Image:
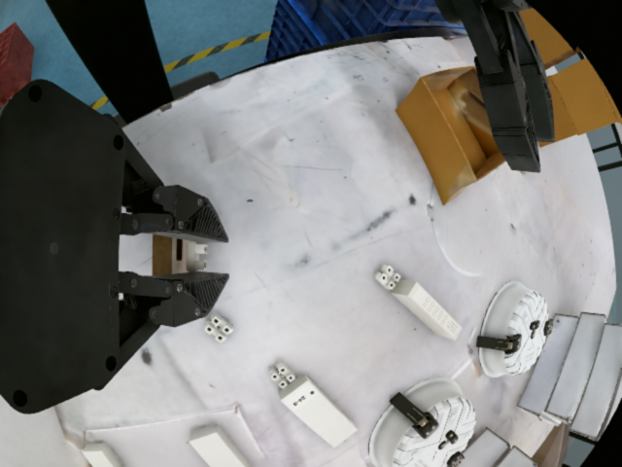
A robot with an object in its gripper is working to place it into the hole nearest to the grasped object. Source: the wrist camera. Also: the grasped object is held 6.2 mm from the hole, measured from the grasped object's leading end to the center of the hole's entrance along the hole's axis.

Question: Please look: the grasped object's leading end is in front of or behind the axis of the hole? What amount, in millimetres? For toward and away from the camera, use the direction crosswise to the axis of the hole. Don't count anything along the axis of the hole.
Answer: Hard to tell from this view: somewhere between 3 mm in front and 12 mm behind. A closer look or another angle would help.

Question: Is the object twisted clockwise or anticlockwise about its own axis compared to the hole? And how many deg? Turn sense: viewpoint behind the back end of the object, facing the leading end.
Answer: Clockwise, 0.7°
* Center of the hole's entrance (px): (179, 243)
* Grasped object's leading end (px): (187, 256)
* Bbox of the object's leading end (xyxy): [185, 241, 190, 271]
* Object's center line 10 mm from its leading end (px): (200, 257)
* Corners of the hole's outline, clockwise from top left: (177, 225), (182, 228), (182, 260), (176, 261)
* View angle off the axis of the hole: 77.0°
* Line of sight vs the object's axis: 78.8°
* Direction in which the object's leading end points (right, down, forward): [-0.97, -0.03, -0.25]
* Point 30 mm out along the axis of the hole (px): (218, 244)
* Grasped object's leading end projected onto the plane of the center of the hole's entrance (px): (180, 256)
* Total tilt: 0.6°
